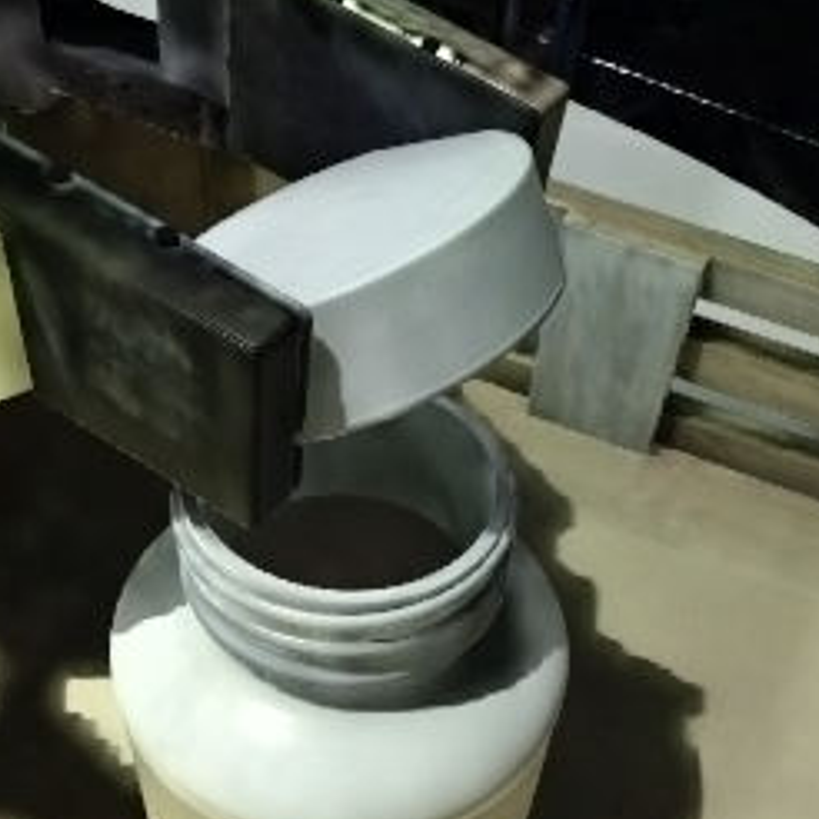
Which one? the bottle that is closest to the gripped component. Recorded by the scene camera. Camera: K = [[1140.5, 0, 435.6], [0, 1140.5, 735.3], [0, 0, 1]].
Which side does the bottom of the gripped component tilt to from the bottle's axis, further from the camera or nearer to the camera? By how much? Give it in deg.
15 degrees nearer

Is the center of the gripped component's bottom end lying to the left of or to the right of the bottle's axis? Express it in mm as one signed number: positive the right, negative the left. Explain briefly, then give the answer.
Bottom at (373, 337), bottle at (350, 478)
Gap along the axis ≈ 11.2 mm
Pushed straight on, it lands at (369, 424)
Its miss has a component of 17.8 px to the right
Scale that way ≈ 9.44 px/mm
Offset = 17.8 / 9.44 = 1.9 mm
=> +1.9

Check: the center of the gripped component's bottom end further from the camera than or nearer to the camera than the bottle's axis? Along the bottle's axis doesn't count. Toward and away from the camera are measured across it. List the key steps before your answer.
Bottom at (373, 337), bottle at (350, 478)
Gap along the axis ≈ 11.2 mm
Pushed straight on, it lands at (369, 424)
Its miss has a component of 55.1 px further from the camera
Scale that way ≈ 6.52 px/mm
Offset = 55.1 / 6.52 = 8.5 mm
=> further

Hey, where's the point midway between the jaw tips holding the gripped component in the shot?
(433, 309)

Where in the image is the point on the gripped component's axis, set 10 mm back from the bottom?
(335, 239)

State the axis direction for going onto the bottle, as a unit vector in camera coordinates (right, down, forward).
[-0.08, 0.56, 0.83]

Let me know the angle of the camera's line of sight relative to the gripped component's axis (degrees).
70

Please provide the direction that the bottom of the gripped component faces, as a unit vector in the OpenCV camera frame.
[0.33, 0.71, 0.63]

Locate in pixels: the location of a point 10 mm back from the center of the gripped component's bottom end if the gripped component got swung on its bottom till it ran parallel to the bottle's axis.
(377, 246)
